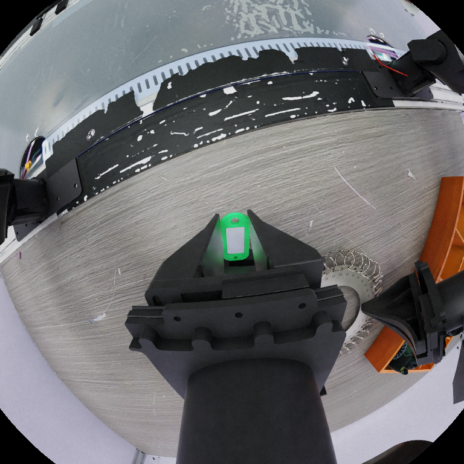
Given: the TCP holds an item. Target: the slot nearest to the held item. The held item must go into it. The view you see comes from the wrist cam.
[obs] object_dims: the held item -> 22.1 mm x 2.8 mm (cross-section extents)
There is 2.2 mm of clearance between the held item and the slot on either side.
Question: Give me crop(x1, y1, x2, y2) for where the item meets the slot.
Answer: crop(200, 180, 300, 280)
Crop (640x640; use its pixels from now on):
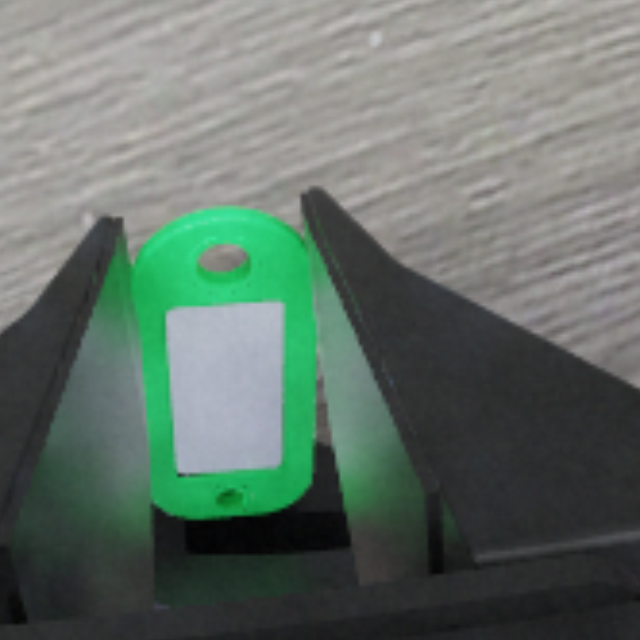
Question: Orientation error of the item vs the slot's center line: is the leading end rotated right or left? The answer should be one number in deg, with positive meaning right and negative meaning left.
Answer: 1
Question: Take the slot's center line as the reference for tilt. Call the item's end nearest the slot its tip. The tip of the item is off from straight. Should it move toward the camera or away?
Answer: away
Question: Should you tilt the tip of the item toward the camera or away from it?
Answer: away
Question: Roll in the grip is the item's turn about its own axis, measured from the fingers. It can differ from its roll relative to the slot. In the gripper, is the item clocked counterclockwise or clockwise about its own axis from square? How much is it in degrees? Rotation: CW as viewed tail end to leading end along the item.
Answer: 2° counterclockwise
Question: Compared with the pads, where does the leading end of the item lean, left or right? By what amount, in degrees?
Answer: 6° left
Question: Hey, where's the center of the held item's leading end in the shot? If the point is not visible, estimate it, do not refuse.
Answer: (230, 511)
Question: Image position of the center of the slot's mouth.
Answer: (280, 533)
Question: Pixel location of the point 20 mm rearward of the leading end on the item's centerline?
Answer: (227, 406)
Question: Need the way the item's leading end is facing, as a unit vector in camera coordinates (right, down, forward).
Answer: [0.03, 0.75, 0.66]
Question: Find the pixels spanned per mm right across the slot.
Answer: 7.2
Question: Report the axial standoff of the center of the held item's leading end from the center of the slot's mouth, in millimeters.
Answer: 5.2
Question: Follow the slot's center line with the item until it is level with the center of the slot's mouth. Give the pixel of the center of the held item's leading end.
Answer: (230, 535)
